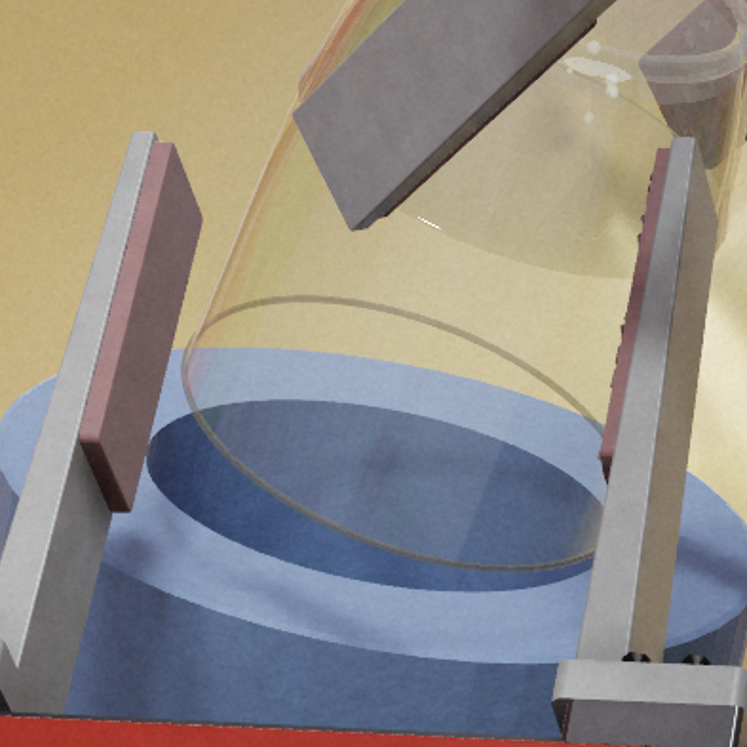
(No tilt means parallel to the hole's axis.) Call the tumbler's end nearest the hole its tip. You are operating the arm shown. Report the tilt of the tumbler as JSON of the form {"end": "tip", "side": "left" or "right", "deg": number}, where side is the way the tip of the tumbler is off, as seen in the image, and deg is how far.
{"end": "tip", "side": "left", "deg": 9}
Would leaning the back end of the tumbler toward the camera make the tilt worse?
Yes
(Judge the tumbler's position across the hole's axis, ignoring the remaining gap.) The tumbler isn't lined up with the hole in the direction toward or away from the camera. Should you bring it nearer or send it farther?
Farther
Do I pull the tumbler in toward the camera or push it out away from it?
Push it out away from the camera, 19.9 mm.
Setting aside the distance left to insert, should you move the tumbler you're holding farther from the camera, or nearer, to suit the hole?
Farther
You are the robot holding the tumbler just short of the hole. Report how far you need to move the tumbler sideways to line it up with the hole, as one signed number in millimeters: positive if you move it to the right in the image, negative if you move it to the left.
-2.4 mm
